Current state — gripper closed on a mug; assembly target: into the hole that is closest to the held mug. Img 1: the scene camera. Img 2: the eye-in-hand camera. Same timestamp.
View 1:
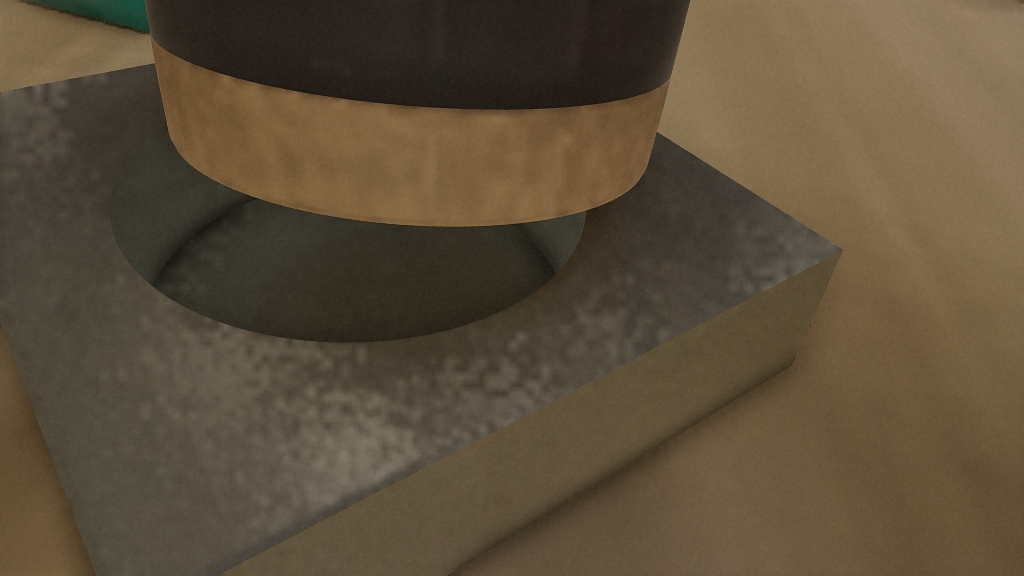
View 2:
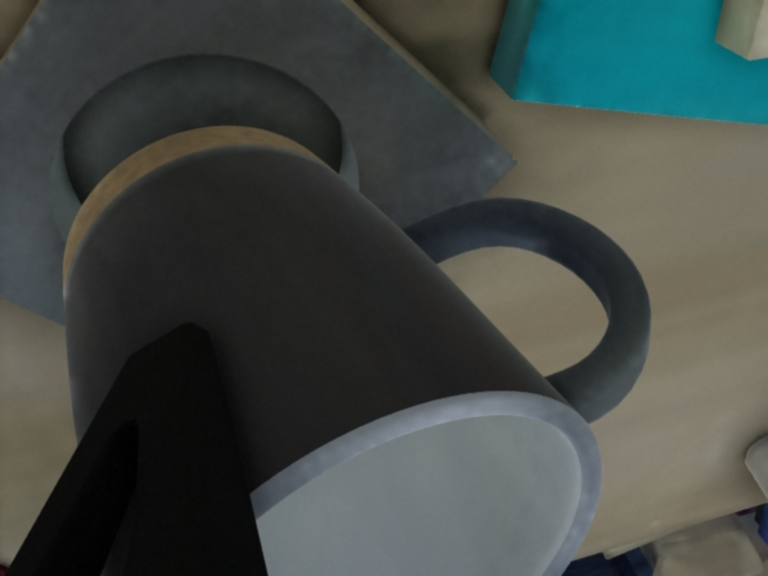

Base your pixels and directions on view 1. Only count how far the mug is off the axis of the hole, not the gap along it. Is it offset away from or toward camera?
Toward
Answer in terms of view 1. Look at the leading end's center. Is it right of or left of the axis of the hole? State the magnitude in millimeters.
Right, 9.7 mm
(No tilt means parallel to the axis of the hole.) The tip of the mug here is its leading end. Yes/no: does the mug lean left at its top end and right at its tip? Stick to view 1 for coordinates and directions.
no
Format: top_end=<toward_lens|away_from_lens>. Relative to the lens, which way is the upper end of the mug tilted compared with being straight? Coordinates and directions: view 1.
top_end=away_from_lens
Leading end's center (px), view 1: (416, 133)
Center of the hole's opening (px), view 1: (358, 181)
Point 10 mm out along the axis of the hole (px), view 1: (356, 129)
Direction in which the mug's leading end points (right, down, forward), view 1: [-0.09, 0.88, 0.47]
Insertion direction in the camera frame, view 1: [-0.09, 0.76, 0.64]
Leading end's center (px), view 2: (217, 260)
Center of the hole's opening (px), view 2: (213, 202)
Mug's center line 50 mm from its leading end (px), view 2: (276, 382)
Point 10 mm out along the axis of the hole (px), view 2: (214, 222)
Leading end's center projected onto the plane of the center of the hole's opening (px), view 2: (215, 236)
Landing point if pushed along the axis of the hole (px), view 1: (416, 194)
